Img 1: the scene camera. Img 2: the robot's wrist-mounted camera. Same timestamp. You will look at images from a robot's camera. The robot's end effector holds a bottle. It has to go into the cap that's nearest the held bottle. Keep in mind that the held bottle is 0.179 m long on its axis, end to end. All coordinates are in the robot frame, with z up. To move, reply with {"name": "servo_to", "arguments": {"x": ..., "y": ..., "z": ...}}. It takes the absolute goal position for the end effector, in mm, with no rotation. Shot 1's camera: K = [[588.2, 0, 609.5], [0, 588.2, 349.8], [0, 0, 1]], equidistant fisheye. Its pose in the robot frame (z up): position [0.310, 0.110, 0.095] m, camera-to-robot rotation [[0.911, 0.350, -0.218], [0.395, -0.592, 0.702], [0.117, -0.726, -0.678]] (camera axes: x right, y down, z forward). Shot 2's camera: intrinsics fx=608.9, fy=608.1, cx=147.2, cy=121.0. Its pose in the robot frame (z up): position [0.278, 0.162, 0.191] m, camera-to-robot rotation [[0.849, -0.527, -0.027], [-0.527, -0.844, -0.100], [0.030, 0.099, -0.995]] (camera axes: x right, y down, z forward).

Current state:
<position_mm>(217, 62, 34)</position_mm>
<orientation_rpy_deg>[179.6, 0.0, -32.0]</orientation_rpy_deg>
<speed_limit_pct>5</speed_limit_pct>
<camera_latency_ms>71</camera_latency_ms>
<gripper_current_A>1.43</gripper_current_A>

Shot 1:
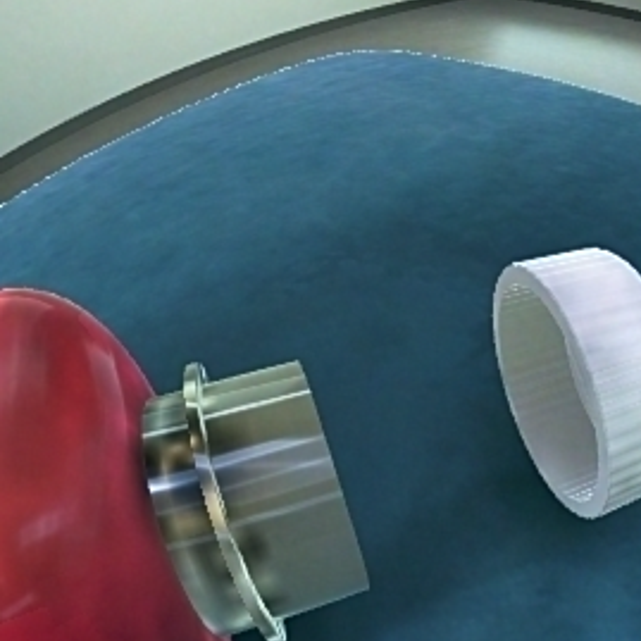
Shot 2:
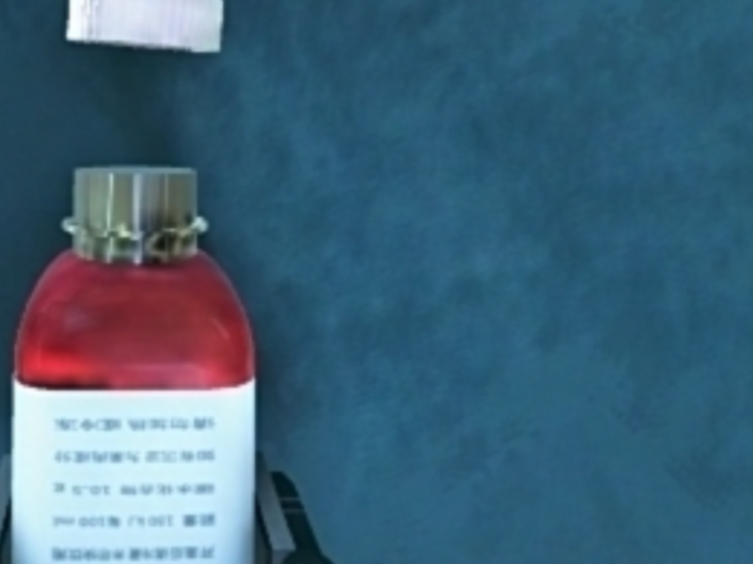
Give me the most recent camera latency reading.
71 ms
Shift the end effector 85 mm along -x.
{"name": "servo_to", "arguments": {"x": 132, "y": 62, "z": 34}}
